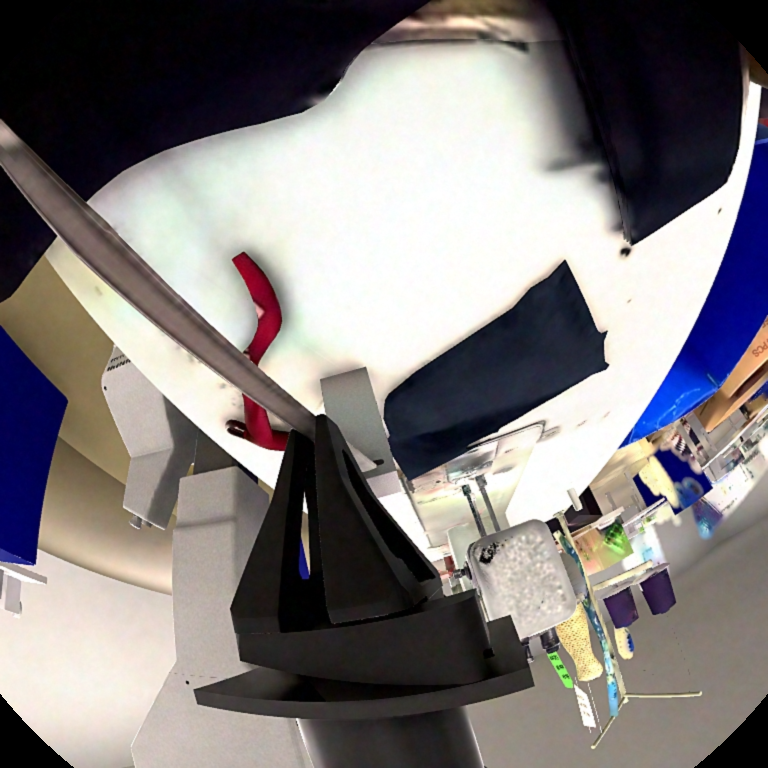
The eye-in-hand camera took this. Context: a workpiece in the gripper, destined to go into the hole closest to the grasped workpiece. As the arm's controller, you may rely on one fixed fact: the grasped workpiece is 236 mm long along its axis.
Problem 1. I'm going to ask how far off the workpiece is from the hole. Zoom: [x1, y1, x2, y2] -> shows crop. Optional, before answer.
[320, 410, 420, 510]
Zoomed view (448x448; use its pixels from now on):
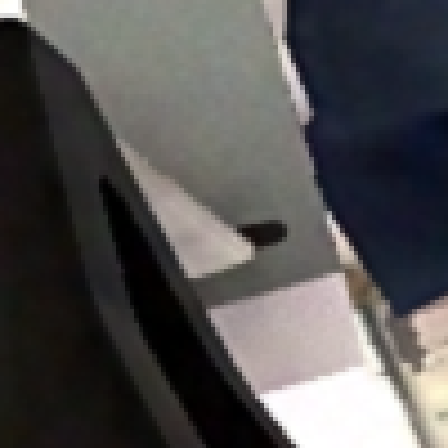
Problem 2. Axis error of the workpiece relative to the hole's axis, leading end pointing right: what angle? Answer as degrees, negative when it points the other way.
12
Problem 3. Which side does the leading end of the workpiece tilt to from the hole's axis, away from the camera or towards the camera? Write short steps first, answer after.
Leading end at [218, 263]
10 mm back along its center line: [192, 246]
If it were straight, that would be at [204, 230]
The difference has a component of 9.4 px towards the camera
At about 7.0 px/mm, that's 9.4 / 7.0 = 1.3 mm
Its rear end leans asin(1.3 / 10) = 7° that way, so its leading end points away from the camera
So: Away
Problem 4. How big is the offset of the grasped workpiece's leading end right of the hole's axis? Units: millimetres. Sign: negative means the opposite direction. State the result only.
-4.2
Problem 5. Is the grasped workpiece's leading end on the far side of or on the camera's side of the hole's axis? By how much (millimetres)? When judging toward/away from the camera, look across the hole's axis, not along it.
Camera's side, 8.4 mm
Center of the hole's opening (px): [241, 239]
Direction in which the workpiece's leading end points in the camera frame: [0.28, 0.45, 0.85]
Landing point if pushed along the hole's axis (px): [232, 300]
